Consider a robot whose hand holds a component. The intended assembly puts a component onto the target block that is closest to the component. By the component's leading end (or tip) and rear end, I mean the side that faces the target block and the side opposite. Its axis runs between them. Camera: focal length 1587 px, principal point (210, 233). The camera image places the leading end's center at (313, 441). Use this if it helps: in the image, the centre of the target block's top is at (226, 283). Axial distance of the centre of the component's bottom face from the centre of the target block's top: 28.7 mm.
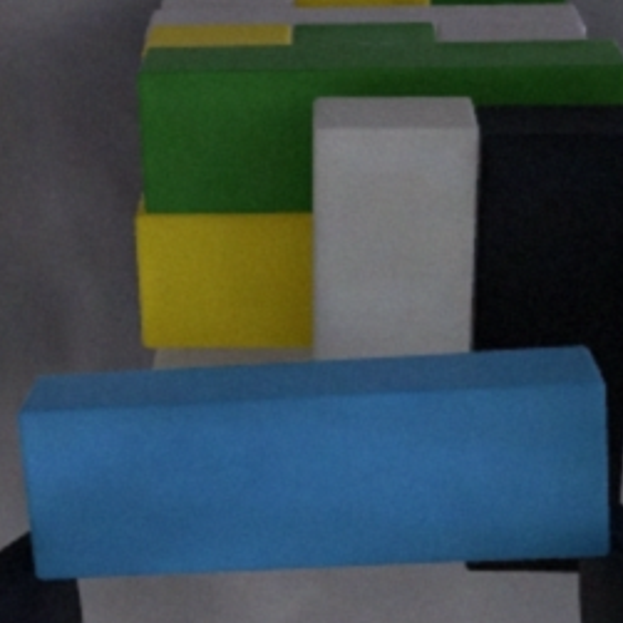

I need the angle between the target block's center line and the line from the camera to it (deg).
26

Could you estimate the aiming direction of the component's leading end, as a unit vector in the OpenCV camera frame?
[0.08, -0.25, 0.97]

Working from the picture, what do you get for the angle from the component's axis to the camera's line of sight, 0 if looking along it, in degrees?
22

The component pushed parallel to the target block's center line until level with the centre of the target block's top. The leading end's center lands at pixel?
(316, 306)

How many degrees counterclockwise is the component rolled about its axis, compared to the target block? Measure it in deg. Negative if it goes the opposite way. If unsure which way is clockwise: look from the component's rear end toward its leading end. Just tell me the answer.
+3

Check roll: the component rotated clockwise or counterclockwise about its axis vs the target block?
Counterclockwise

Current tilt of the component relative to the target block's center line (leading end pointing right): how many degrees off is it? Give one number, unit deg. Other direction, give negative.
+1

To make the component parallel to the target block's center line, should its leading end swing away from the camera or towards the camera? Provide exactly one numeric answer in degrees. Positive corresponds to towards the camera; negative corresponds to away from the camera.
+9

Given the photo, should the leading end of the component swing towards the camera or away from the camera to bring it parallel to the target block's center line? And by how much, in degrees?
9 degrees towards

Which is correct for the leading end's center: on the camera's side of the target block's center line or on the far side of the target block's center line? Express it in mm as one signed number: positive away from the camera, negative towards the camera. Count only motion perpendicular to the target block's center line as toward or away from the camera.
+1.9

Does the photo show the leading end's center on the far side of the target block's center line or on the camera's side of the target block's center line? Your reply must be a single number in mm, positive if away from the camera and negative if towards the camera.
+1.9

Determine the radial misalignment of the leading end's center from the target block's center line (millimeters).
10.2
